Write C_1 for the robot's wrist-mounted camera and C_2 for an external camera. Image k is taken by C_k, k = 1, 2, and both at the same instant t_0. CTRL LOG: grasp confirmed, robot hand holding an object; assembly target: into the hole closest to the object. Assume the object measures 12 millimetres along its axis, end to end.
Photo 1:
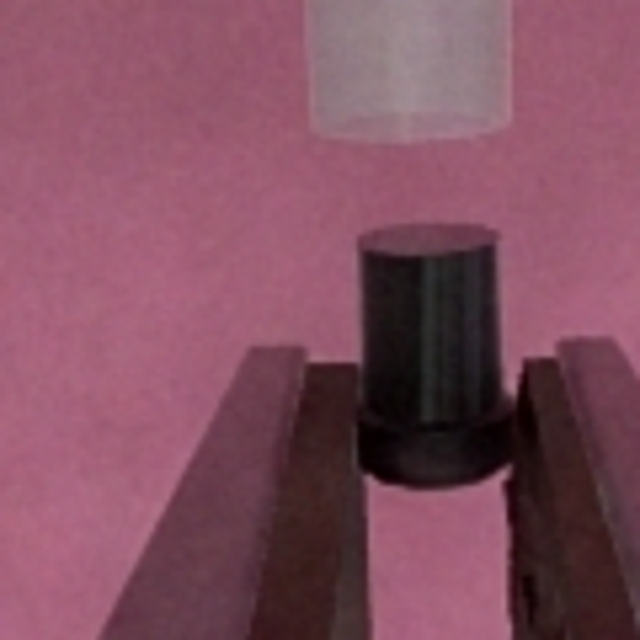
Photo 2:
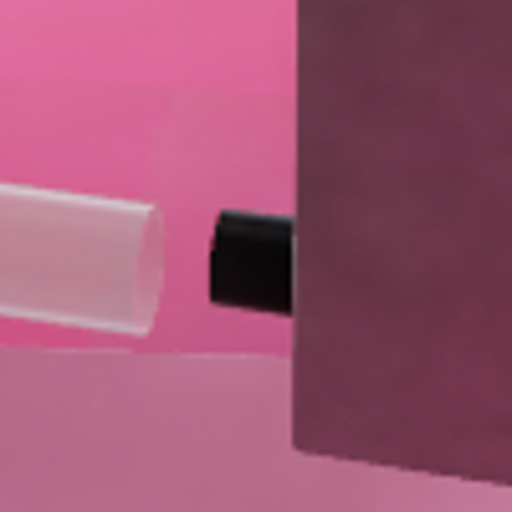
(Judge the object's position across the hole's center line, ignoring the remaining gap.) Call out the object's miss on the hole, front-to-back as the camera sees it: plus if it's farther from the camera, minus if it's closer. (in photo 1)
-1.5 mm
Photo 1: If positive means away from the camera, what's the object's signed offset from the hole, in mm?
-1.5 mm
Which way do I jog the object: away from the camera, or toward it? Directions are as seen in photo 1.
away
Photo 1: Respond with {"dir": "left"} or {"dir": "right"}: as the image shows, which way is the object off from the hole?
{"dir": "right"}
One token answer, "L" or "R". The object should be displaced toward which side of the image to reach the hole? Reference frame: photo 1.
L
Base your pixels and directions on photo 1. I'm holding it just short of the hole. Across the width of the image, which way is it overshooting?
To the right.
